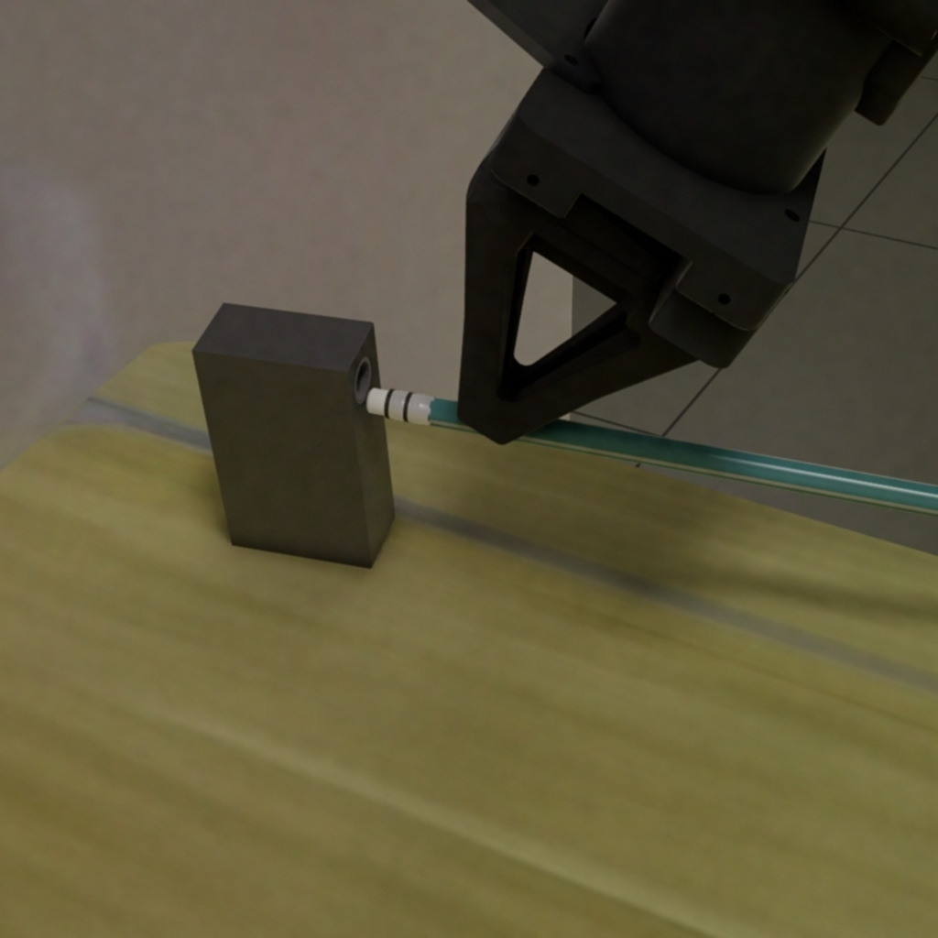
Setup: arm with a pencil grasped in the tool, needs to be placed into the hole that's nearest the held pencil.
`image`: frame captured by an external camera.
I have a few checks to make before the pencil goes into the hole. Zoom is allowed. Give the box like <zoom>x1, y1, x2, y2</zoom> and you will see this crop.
<zoom>300, 310, 460, 470</zoom>
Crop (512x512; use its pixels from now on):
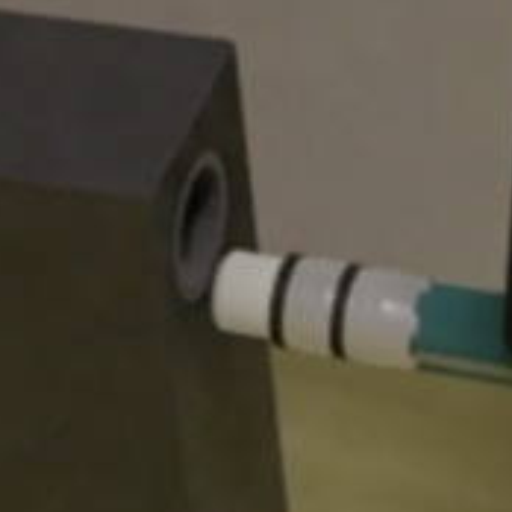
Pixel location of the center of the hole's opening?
(200, 226)
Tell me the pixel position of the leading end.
(222, 288)
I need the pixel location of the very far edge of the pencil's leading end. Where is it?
(233, 290)
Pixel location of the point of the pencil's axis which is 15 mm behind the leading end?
(398, 320)
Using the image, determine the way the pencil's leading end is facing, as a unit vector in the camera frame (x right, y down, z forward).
[-0.96, -0.18, 0.21]
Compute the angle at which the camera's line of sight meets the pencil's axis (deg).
74 deg
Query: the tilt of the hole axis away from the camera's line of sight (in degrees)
72 deg
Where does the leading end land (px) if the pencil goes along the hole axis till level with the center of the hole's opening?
(187, 283)
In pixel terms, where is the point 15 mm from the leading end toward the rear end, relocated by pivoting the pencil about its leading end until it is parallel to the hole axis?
(397, 313)
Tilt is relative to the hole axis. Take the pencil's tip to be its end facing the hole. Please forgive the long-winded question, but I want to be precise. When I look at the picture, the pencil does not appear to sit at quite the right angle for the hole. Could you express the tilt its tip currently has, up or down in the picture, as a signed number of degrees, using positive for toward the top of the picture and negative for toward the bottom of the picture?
+2°
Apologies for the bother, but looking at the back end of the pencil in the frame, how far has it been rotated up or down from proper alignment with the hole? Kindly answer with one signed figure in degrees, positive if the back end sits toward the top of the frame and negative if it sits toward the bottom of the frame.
-2°
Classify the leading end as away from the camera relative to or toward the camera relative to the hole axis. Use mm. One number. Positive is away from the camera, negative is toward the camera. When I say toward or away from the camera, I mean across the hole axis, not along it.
-1.3
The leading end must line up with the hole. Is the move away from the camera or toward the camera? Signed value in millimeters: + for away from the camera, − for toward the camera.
1.3
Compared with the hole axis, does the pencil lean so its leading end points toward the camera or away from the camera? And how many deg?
toward, 2 deg
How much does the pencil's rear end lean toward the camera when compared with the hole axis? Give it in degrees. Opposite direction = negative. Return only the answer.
-2
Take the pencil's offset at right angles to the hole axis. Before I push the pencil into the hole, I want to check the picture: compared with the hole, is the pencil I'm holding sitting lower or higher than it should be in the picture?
lower
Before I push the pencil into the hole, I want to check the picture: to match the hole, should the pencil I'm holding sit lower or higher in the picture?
higher
